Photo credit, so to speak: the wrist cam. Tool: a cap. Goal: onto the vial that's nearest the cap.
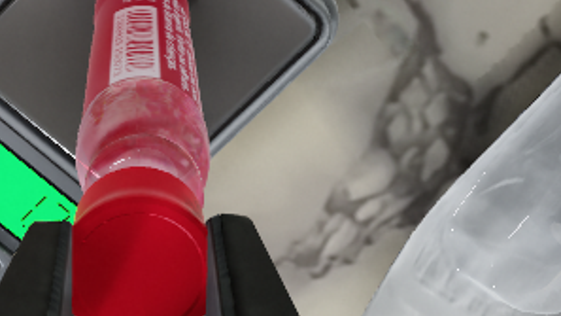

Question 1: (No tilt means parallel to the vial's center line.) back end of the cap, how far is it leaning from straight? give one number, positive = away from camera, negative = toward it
-4°
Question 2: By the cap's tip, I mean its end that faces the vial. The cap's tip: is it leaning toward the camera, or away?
away
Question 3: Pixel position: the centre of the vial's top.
[143, 203]
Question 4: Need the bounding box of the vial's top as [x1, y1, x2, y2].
[82, 148, 204, 256]
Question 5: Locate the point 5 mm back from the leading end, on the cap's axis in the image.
[139, 251]
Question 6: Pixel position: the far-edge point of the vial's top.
[143, 257]
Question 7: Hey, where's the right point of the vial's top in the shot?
[205, 203]
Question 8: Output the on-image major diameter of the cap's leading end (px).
130
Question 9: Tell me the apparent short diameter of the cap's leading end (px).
119
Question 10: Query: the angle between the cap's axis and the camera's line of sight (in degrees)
34
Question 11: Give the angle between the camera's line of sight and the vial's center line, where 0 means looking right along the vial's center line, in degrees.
36
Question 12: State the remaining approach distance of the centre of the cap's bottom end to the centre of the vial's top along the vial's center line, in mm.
3.9 mm
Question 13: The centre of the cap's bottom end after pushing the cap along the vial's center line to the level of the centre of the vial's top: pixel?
[139, 205]
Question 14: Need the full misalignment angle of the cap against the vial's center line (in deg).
4
